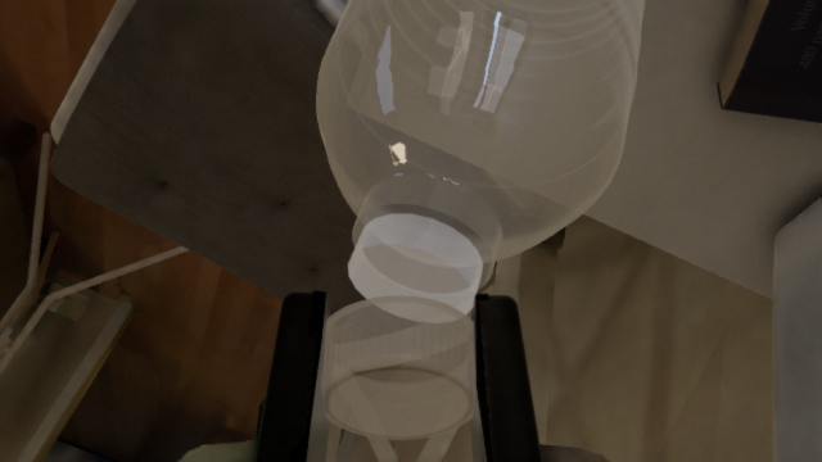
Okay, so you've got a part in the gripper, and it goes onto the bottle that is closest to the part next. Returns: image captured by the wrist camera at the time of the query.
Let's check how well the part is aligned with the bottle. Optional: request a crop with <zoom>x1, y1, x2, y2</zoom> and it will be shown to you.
<zoom>270, 220, 510, 460</zoom>
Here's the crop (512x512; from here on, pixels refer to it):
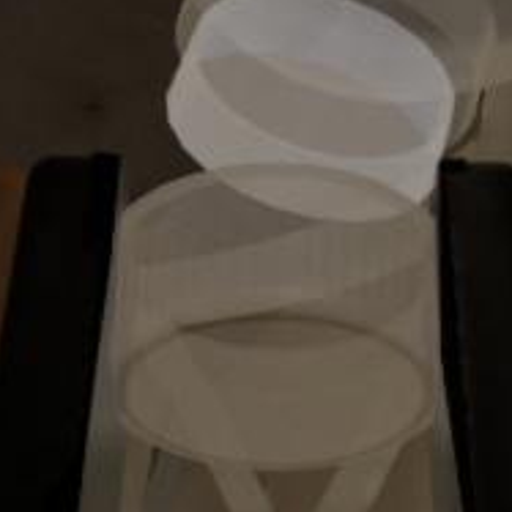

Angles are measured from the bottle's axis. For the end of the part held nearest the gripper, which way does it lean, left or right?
right

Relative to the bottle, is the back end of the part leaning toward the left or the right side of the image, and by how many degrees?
Toward the right side, 15 degrees

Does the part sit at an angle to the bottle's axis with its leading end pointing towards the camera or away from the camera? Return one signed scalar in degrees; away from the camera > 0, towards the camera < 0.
+7

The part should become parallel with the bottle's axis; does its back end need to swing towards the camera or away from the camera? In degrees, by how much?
7° away

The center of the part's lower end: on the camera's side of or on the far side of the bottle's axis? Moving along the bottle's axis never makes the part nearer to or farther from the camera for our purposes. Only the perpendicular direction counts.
far side

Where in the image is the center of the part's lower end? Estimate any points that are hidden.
[276, 266]

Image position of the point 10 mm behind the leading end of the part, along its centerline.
[275, 380]

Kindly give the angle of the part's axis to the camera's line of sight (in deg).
57

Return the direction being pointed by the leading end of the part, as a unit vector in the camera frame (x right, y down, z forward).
[0.00, -0.74, 0.67]

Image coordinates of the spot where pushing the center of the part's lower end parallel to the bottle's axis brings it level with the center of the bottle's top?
[298, 201]

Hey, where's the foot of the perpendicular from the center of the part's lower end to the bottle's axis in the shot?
[275, 210]

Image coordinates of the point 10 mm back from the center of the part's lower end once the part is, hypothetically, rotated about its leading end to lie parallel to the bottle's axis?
[238, 379]
